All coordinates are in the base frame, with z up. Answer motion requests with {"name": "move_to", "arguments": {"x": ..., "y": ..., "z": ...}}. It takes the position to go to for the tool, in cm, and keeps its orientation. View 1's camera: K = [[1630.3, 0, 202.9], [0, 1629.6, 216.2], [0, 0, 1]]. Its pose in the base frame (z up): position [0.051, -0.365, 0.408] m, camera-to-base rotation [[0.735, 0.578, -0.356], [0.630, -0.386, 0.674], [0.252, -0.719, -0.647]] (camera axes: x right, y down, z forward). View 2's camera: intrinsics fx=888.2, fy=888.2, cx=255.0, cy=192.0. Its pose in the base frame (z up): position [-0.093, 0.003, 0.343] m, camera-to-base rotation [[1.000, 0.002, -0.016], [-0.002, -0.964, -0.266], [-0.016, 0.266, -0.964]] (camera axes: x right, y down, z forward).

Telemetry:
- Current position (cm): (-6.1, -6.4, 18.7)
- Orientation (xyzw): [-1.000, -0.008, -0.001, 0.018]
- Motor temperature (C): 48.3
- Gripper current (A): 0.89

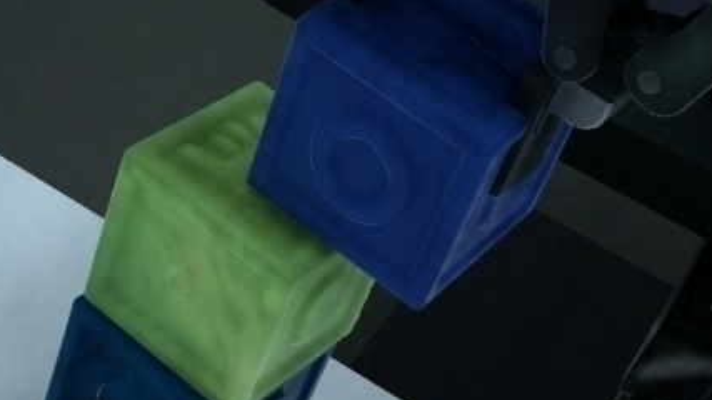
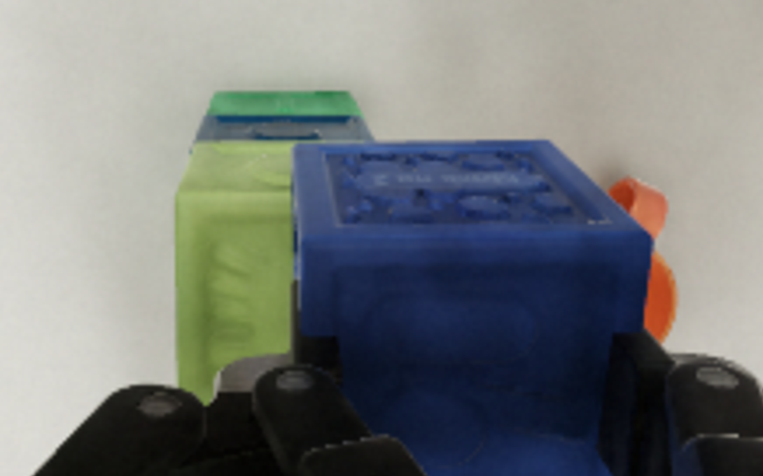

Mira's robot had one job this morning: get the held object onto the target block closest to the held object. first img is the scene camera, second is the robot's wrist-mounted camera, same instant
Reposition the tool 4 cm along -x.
{"name": "move_to", "arguments": {"x": -10.1, "y": -6.4, "z": 18.7}}
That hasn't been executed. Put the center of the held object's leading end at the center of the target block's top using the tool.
{"name": "move_to", "arguments": {"x": -8.7, "y": -7.8, "z": 18.4}}
